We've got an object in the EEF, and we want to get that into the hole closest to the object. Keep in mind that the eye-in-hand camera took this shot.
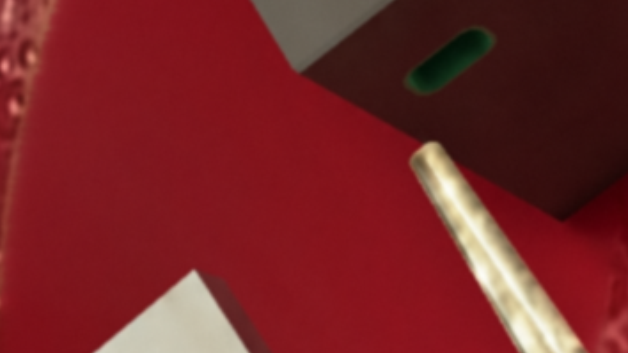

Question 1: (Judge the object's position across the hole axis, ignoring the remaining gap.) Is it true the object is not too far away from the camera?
Yes
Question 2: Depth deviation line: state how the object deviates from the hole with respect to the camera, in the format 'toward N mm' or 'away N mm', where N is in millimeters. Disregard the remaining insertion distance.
toward 3 mm
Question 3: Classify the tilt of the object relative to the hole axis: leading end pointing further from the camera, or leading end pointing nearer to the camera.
Further
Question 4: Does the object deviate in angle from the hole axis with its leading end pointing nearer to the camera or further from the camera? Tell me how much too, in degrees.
6.8° further
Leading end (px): [422, 150]
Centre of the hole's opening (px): [450, 61]
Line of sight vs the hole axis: 60.7°
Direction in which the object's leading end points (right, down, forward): [-0.54, -0.72, 0.43]
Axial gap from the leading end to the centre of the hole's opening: 8 mm
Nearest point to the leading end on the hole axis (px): [492, 127]
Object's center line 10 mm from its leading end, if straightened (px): [477, 238]
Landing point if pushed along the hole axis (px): [380, 82]
